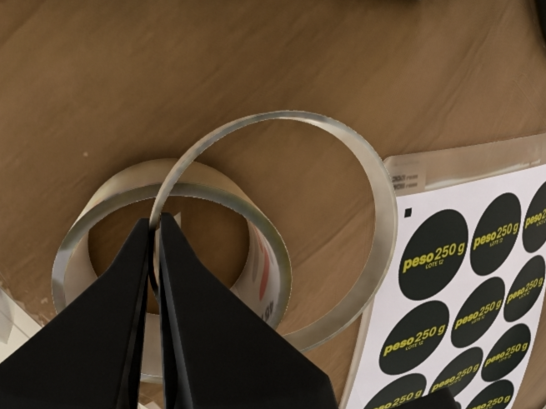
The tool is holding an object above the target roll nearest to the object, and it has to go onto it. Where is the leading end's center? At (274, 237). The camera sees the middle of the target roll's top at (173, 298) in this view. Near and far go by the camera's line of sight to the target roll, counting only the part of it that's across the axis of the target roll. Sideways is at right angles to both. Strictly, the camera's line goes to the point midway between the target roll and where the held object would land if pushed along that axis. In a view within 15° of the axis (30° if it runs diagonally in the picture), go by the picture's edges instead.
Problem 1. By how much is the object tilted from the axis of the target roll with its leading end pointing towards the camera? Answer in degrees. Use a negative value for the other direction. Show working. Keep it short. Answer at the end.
If it were straight, the object would be seen about 28° from end-on
It's seen about 24° from end-on
Its rear end leans 28 - 24 = 4° nearer to the camera, so its leading end points further from the camera
Final answer: -4

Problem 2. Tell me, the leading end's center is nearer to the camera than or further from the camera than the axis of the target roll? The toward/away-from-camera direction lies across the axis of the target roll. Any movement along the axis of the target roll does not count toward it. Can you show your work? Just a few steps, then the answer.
Leading end at (274, 237), target roll at (173, 298)
Gap along the axis ≈ 5.5 mm
Pushed straight on, it lands at (269, 232)
Its miss has a component of 28.5 px nearer to the camera
Scale that way ≈ 2.42 px/mm
Offset = 28.5 / 2.42 = 11.8 mm
Final answer: nearer
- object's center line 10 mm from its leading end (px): (283, 246)
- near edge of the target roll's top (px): (126, 189)
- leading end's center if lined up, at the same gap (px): (173, 306)
